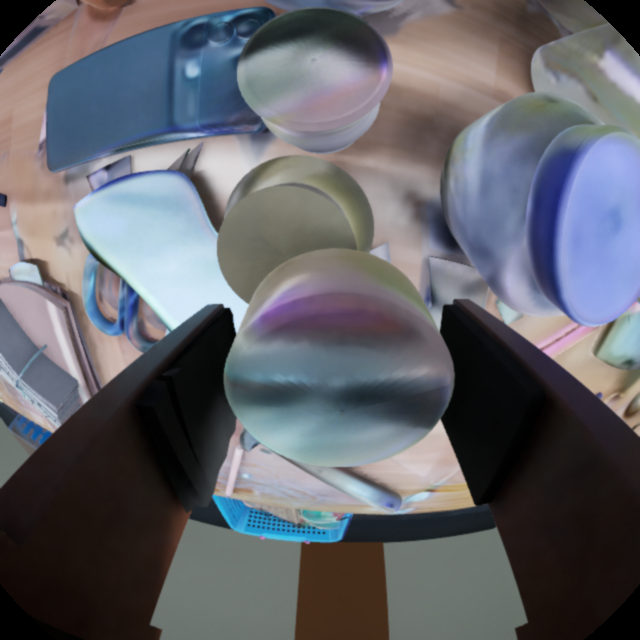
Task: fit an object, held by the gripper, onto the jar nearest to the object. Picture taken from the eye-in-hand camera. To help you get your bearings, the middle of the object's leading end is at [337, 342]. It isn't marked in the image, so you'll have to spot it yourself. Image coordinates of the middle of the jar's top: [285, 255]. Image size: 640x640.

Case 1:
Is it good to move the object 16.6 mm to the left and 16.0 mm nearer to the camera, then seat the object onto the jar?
Yes. It's already straight, so go ahead.

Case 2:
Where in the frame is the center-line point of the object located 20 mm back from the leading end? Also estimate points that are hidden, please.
[339, 401]

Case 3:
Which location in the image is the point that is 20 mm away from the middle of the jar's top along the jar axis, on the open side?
[271, 284]

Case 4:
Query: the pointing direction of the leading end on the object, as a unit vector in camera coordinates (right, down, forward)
[0.03, -0.53, 0.85]

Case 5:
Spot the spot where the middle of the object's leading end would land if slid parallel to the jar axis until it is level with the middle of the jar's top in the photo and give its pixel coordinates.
[336, 315]

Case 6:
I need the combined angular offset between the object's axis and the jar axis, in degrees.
2°
